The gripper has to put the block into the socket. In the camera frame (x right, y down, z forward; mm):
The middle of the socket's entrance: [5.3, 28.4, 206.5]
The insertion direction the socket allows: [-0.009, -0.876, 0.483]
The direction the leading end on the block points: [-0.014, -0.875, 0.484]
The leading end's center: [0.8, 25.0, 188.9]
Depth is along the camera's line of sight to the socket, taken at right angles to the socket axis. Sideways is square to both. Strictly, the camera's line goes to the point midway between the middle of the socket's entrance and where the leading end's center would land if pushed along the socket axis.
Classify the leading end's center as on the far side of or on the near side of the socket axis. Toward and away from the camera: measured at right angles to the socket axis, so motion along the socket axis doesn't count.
Near side
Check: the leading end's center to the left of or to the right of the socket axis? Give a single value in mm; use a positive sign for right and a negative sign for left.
-4
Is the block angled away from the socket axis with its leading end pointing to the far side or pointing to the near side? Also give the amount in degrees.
0°
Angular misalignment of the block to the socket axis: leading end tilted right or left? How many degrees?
0°
